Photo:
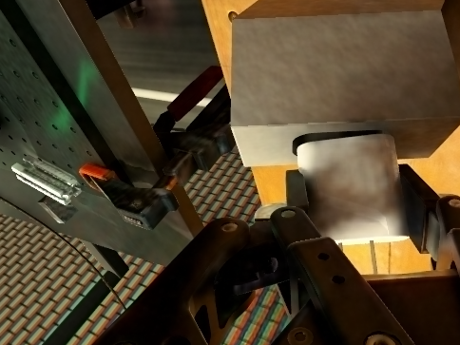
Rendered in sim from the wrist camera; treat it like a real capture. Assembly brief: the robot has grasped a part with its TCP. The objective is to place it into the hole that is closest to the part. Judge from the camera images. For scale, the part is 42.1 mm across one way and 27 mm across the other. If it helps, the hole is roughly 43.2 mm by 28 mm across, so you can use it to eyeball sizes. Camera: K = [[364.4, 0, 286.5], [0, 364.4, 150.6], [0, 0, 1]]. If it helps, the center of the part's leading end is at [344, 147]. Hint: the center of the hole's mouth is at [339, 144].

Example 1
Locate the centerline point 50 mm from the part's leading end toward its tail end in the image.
[358, 263]
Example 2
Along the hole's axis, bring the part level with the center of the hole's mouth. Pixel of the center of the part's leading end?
[344, 144]
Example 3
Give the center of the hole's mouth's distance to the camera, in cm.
16.7 cm
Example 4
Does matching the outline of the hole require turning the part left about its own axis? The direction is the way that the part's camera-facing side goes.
No
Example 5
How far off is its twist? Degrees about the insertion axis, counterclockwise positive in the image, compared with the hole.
+10
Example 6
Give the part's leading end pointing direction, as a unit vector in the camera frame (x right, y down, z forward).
[-0.06, -0.95, 0.32]
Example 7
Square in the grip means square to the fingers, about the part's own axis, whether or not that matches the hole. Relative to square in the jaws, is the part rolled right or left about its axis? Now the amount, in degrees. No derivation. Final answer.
Left, 11°
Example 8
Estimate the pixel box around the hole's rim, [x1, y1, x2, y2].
[292, 129, 390, 157]
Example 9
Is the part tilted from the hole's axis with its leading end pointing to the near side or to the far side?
Near side
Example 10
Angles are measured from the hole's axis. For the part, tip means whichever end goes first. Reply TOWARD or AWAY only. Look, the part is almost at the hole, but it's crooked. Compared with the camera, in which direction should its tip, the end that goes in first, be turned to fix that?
AWAY
